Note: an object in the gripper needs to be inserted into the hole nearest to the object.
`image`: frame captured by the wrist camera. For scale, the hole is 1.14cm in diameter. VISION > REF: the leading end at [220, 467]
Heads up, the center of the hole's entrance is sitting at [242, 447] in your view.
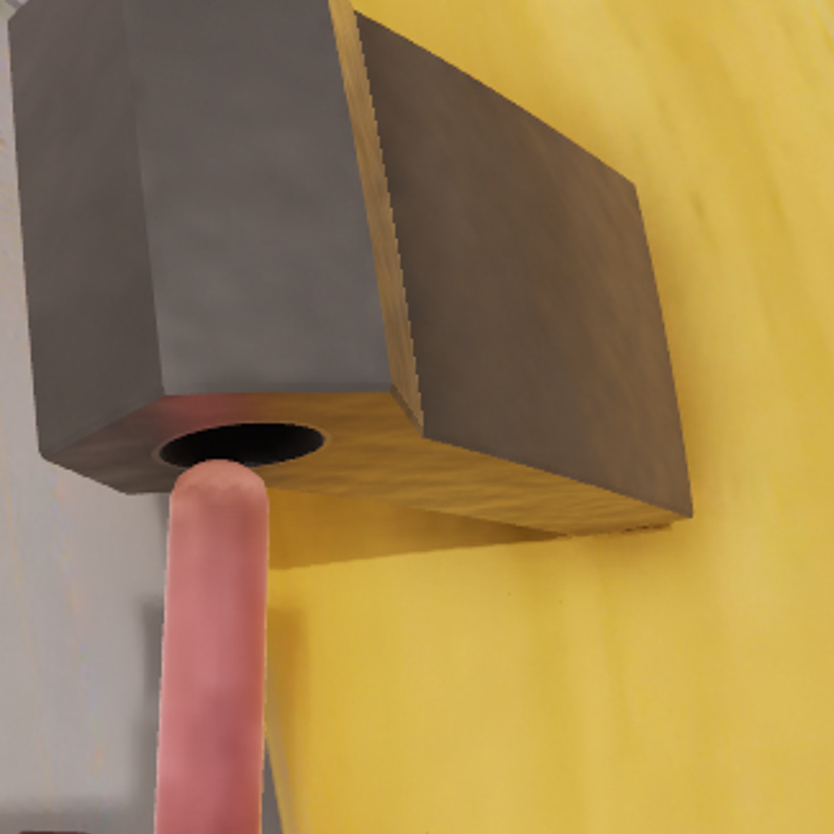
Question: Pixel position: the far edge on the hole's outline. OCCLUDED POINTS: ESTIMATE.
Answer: [243, 468]
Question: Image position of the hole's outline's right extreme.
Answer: [324, 440]
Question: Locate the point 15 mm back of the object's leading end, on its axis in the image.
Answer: [213, 672]
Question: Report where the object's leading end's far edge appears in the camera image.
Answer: [222, 484]
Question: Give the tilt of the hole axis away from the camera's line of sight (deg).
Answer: 73.9°
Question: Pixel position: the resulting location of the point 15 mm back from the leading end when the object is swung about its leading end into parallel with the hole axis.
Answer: [241, 676]
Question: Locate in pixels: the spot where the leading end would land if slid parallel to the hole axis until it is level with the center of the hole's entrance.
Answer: [218, 448]
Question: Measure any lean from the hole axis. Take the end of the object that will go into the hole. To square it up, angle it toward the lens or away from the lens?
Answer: Toward the lens
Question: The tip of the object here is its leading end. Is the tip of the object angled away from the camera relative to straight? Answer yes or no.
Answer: yes
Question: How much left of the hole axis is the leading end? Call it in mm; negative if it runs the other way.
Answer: 2
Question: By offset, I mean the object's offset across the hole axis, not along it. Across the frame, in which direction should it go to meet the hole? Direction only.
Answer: right
